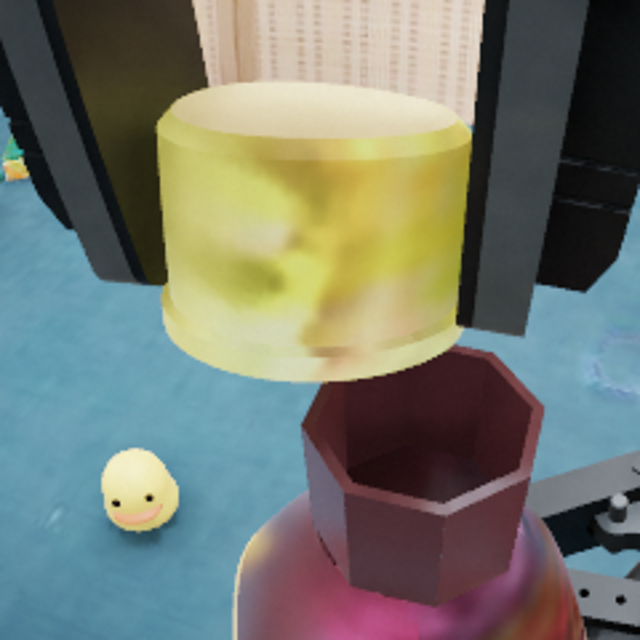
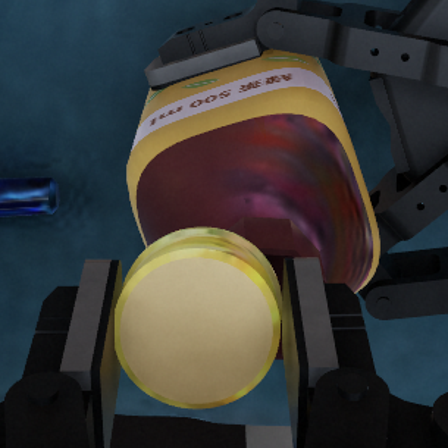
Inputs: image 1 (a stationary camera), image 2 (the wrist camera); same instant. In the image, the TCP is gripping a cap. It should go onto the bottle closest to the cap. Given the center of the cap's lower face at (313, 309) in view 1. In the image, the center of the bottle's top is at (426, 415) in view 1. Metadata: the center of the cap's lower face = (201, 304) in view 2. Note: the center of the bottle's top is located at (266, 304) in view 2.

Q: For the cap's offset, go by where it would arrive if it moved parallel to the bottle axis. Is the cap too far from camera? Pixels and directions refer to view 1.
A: Yes

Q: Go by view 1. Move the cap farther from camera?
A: No

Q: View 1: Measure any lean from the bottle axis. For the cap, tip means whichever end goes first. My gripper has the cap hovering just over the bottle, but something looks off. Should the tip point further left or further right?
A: Further right.

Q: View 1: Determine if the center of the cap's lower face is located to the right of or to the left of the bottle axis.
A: left

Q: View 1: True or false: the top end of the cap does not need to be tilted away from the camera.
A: True

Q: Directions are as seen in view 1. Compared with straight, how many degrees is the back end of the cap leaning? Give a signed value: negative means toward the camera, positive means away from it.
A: +12°

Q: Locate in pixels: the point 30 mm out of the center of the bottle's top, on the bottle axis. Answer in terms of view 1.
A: (441, 173)

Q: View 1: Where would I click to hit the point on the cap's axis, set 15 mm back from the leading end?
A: (316, 179)

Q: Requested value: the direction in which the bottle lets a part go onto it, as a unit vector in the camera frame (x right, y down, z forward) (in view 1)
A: [-0.07, 0.66, 0.75]

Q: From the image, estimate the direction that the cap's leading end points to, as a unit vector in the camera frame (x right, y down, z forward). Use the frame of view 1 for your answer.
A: [-0.10, 0.80, 0.59]

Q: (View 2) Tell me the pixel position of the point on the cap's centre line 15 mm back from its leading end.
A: (200, 321)

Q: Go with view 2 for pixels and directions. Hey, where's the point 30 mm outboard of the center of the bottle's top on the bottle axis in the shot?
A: (272, 371)

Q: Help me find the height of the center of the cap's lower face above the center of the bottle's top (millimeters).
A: 9.2

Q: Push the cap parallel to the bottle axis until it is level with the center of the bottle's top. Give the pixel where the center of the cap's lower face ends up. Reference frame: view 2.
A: (202, 286)

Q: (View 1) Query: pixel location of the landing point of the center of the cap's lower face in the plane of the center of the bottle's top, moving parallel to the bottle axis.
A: (318, 371)
